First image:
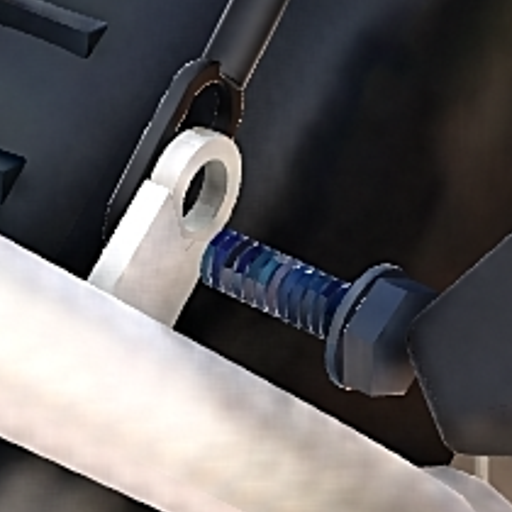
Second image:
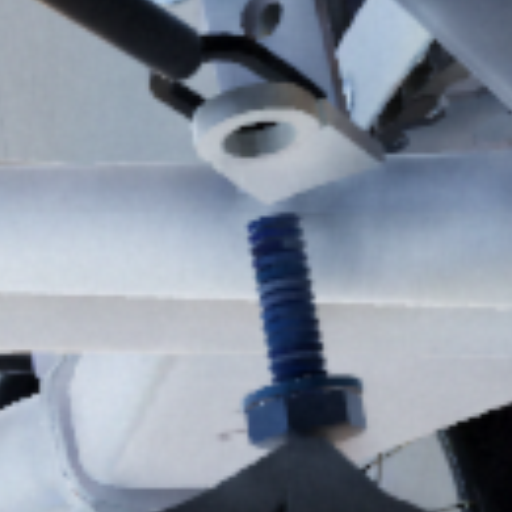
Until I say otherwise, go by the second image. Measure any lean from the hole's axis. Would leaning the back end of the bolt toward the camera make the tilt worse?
No
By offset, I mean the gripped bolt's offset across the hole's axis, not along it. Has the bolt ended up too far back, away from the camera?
Yes
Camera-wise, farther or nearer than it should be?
Farther
